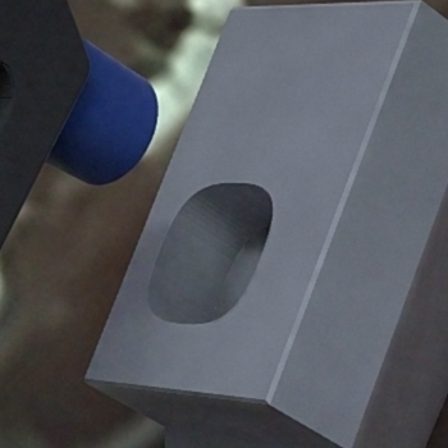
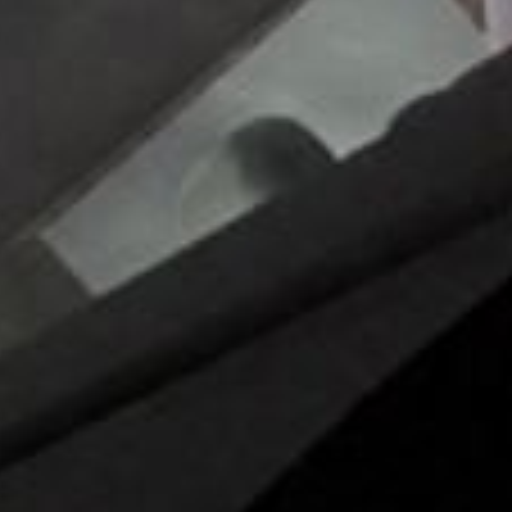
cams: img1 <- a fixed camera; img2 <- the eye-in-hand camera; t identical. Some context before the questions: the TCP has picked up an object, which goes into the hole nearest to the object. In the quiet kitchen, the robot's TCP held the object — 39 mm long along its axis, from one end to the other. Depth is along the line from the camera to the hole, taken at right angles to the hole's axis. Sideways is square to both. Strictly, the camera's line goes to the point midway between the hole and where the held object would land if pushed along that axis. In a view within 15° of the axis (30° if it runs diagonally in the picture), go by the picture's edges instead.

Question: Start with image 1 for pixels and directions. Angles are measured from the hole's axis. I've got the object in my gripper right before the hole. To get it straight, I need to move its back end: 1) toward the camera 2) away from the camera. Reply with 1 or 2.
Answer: 2
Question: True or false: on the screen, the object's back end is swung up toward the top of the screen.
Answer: False
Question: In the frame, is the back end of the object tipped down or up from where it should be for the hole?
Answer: down
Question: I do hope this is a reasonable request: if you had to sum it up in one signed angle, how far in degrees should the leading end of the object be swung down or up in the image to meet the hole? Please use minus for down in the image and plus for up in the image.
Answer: -3°
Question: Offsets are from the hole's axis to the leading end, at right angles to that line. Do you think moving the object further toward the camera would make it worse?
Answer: Yes
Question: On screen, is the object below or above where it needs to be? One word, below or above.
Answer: above
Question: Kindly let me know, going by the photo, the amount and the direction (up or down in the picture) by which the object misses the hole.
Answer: Up, 7.0 mm
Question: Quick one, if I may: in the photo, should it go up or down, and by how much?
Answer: Down, 7.0 mm
